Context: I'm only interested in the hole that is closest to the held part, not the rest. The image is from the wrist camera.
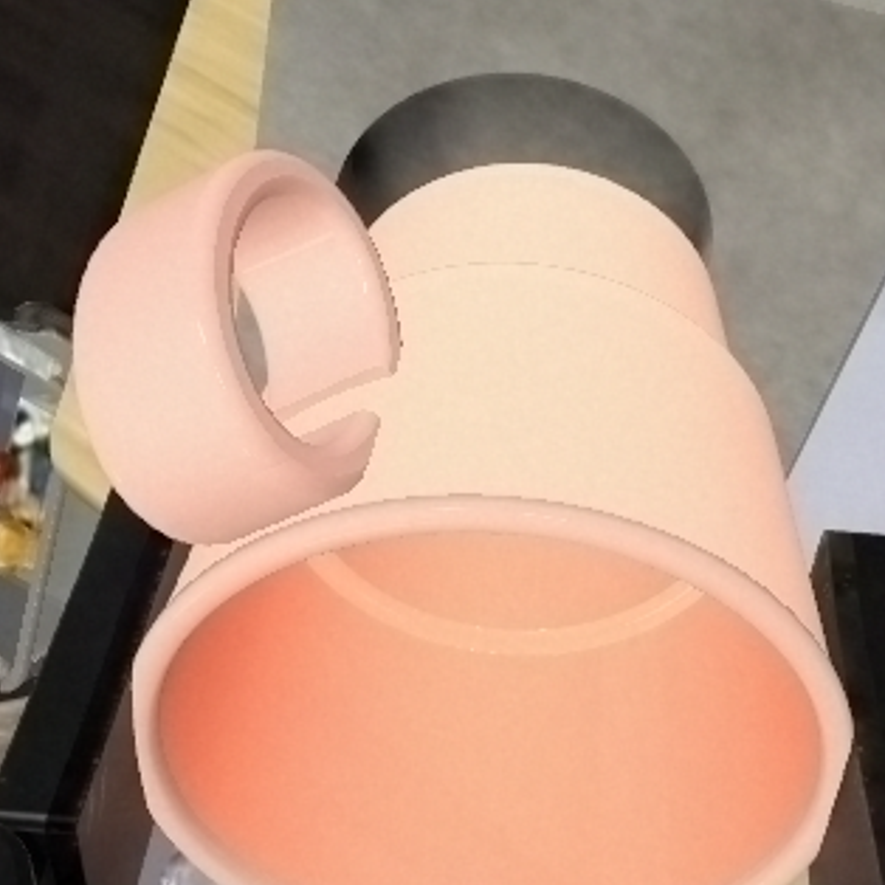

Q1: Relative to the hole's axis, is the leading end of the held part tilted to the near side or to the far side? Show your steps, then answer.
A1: Leading end at x=528, y=320
50 mm back along its center line: x=500, y=630
If it were straight, that would be at x=488, y=656
The difference has a component of 25.7 px to the near side
At about 6.34 px/mm, that's 25.7 / 6.34 = 4.1 mm
Its tail end leans asin(4.1 / 50) = 5° that way, so its leading end points to the far side
Answer: far side
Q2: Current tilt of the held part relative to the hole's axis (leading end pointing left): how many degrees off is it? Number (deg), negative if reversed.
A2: 1
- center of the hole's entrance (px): x=521, y=238
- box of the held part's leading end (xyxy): [342, 156, 715, 460]
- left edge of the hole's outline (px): x=331, y=214
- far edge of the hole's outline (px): x=504, y=376
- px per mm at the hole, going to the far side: 5.9
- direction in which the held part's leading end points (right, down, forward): [0.03, -0.57, 0.82]
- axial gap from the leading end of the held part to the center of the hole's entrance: 16.6 mm
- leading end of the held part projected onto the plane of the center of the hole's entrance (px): x=538, y=240
